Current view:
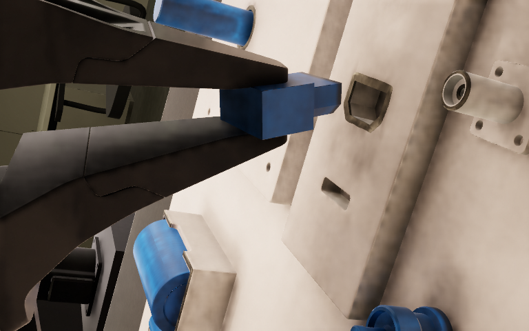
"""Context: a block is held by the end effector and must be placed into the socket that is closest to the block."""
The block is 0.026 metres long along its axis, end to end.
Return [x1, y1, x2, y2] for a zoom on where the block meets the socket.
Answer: [160, 0, 390, 230]
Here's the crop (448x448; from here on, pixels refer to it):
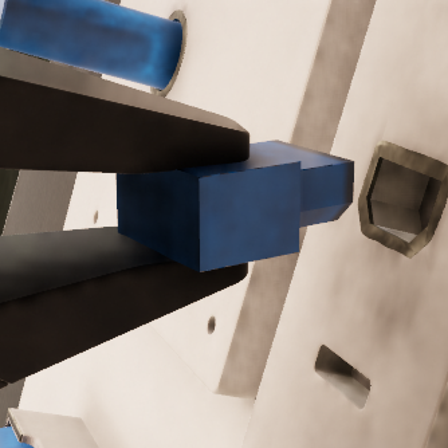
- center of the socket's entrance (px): (398, 200)
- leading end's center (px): (312, 181)
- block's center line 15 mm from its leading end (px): (223, 195)
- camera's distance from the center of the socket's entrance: 16.9 cm
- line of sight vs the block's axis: 53°
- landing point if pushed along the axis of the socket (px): (399, 202)
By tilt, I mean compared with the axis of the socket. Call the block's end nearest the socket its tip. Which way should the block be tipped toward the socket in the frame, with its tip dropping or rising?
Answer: dropping
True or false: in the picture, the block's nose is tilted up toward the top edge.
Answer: True
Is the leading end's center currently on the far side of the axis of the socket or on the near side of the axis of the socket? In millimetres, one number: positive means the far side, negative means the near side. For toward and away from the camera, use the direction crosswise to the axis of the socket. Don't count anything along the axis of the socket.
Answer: -0.4
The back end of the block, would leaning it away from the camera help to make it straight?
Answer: Yes
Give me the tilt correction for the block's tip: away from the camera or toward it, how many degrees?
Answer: Toward the camera, 12°
